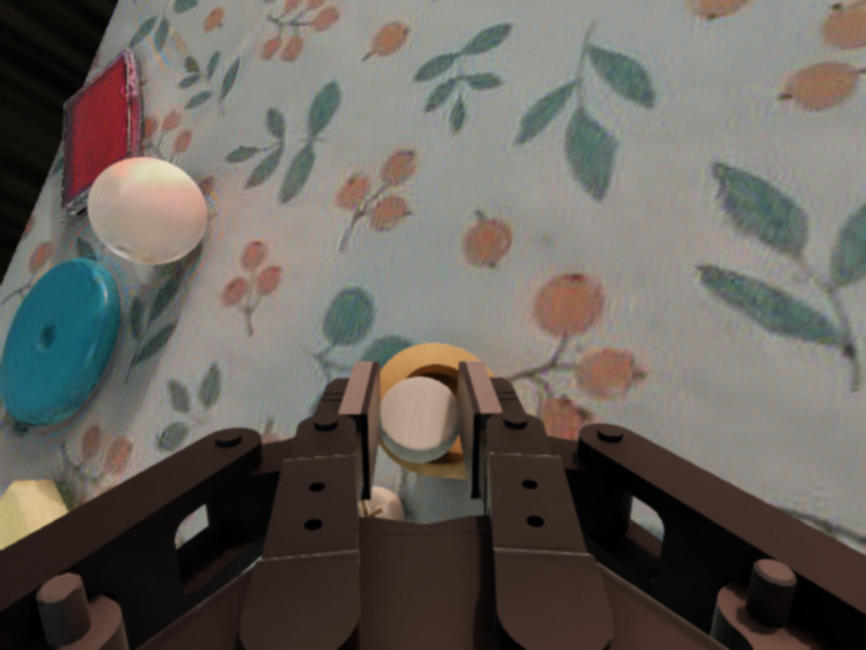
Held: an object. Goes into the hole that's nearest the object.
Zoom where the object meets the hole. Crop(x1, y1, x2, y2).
crop(310, 280, 590, 560)
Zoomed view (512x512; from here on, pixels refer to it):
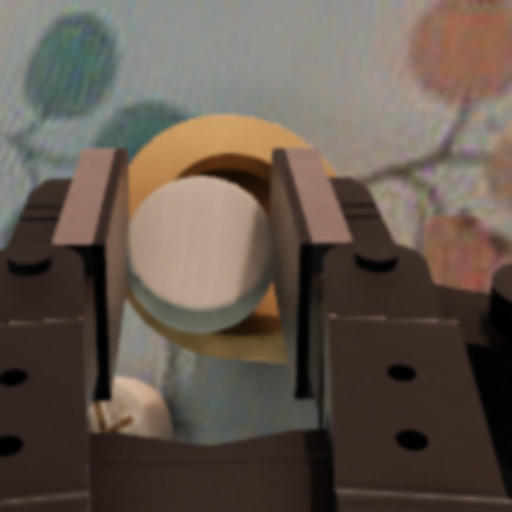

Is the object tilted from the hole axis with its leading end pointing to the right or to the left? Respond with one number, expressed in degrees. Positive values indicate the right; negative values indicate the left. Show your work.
Leading end at (200, 265)
10 mm back along its center line: (200, 241)
If it were straight, that would be at (208, 241)
The difference has a component of 8.4 px to the left
At about 6.44 px/mm, that's 8.4 / 6.44 = 1.3 mm
Its back end leans asin(1.3 / 10) = 7° that way, so its leading end points to the right
Answer: 7

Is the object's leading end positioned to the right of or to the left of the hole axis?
Left

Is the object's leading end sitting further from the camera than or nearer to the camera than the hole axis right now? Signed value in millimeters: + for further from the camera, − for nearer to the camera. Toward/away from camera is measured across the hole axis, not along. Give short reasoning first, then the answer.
Leading end at (200, 265), hole at (236, 218)
Gap along the axis ≈ 4.5 mm
Pushed straight in, it lands at (196, 275)
Its miss has a component of 67.6 px nearer to the camera
Scale that way ≈ 5.4 px/mm
Offset = 67.6 / 5.4 = 12.5 mm
Answer: -12.5
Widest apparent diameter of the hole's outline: 147 px
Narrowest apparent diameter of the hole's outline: 132 px
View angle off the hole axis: 26°
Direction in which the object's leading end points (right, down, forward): [-0.02, 0.54, 0.84]
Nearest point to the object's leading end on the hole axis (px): (240, 207)
